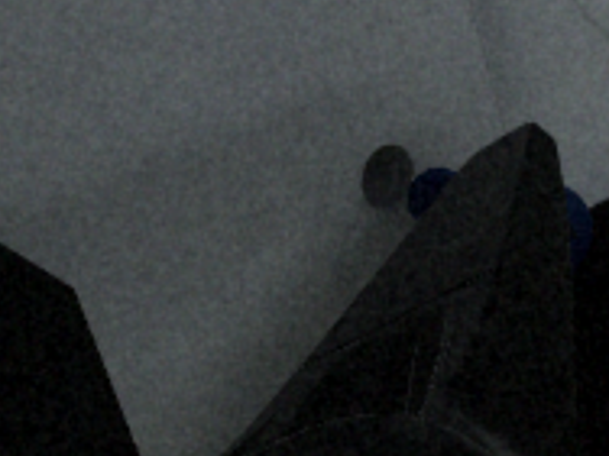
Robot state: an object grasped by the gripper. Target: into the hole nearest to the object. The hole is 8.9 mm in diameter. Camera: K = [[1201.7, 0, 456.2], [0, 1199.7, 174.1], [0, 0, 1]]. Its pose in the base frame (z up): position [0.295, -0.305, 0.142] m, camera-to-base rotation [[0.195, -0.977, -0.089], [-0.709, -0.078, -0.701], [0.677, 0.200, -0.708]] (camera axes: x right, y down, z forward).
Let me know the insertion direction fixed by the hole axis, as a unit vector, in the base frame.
[0.00, 0.00, -1.00]
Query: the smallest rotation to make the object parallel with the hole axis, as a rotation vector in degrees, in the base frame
[13, -1, 0]
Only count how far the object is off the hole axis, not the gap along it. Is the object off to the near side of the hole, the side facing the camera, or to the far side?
far
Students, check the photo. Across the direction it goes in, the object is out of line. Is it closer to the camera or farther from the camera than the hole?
Farther
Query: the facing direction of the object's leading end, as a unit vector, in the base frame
[-0.01, -0.22, -0.98]
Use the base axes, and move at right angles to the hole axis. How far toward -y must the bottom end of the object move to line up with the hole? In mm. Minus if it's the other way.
-5
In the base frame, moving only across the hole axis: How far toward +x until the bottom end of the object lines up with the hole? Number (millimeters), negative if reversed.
1
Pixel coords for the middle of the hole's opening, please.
(388, 177)
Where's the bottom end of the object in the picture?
(432, 195)
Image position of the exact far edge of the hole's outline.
(411, 184)
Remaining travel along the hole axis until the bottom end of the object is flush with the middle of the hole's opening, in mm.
5 mm
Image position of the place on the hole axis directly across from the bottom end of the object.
(410, 183)
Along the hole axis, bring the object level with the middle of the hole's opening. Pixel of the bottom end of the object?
(411, 188)
